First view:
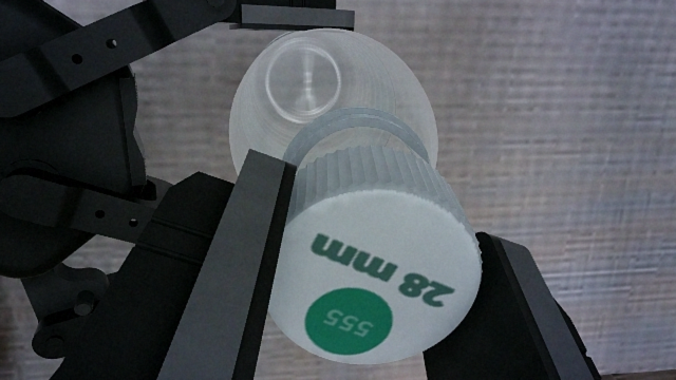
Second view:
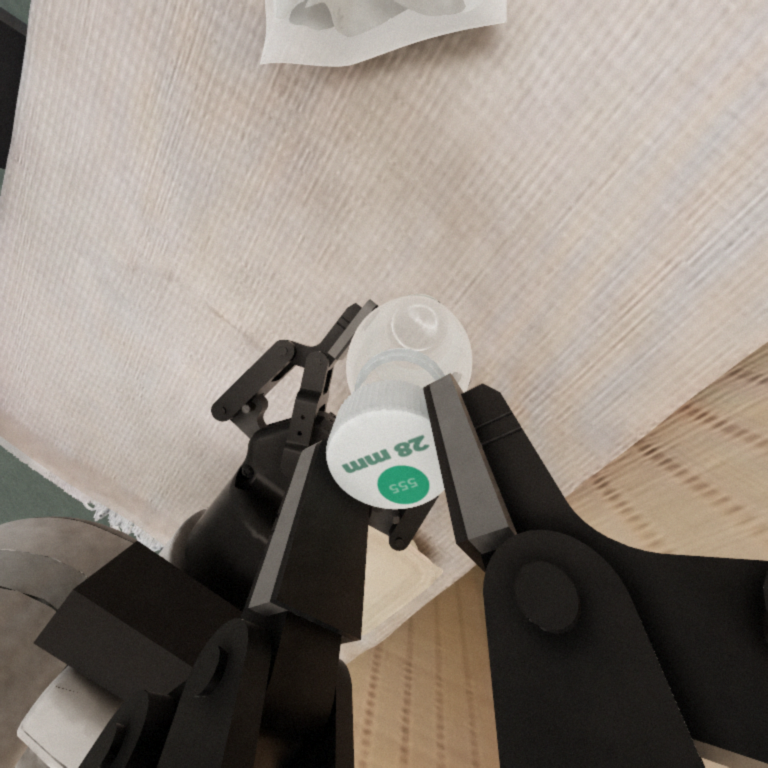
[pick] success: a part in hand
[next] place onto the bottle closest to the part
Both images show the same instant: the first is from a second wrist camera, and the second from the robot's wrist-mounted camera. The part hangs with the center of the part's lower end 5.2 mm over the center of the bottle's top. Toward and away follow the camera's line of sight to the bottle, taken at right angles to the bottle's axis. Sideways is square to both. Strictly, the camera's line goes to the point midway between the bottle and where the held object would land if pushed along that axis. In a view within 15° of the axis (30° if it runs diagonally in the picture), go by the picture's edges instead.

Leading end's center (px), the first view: [364, 234]
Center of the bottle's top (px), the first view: [371, 216]
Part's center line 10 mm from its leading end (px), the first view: [371, 272]
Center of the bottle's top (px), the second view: [396, 415]
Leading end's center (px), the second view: [392, 430]
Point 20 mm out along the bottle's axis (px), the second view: [386, 452]
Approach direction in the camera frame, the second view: [0.15, -0.30, 0.94]
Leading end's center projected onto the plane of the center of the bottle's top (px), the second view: [394, 422]
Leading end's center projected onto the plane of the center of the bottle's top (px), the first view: [359, 222]

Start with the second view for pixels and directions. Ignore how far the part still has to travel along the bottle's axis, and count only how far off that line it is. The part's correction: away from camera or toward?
Toward the camera.

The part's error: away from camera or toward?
Away from the camera.

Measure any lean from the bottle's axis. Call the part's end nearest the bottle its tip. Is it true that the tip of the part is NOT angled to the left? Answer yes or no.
no

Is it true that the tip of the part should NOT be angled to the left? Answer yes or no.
yes

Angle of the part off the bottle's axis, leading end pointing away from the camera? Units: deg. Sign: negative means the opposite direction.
-8

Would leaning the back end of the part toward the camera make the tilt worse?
No

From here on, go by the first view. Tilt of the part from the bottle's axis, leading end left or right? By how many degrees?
Right, 8°
